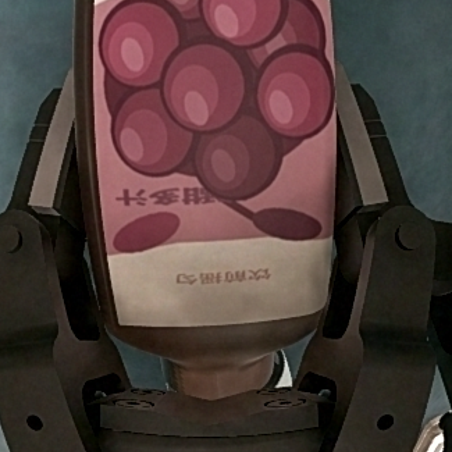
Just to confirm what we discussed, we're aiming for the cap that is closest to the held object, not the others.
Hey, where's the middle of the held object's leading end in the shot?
(217, 364)

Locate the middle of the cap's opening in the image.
(224, 369)

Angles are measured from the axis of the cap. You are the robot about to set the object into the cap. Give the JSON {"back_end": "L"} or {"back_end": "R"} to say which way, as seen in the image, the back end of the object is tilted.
{"back_end": "R"}

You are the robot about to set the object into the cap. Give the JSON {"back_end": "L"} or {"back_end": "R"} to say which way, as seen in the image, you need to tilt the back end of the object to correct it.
{"back_end": "L"}

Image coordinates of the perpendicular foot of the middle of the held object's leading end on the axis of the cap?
(219, 357)

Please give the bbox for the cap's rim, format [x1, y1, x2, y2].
[172, 334, 279, 410]

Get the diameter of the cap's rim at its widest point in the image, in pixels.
109

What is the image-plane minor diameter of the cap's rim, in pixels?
72

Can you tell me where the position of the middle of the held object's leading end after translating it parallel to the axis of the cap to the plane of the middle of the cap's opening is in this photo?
(223, 375)

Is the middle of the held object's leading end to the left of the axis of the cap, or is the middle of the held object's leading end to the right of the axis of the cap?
Left

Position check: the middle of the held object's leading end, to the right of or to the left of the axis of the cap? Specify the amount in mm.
1.3 mm left

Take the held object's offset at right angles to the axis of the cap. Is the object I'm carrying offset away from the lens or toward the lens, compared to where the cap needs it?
It's offset toward the lens.

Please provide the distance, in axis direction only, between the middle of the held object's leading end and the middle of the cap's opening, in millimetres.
6.6
